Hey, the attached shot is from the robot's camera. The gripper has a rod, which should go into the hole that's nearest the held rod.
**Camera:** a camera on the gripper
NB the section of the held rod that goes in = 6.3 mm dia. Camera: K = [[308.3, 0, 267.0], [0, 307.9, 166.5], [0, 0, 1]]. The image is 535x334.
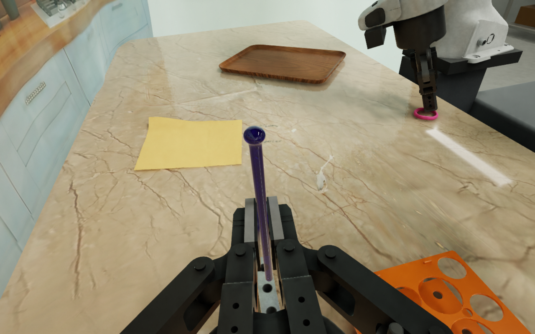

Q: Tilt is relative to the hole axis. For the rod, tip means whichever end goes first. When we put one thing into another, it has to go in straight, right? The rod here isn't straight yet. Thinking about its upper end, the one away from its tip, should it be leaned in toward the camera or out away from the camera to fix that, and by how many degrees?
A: Out away from the camera, 10.1 degrees.

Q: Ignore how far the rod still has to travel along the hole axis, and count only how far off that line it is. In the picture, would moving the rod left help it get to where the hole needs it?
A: Yes

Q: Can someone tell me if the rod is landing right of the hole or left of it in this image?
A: It's landing right of it.

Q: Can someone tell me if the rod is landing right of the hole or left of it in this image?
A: It's landing right of it.
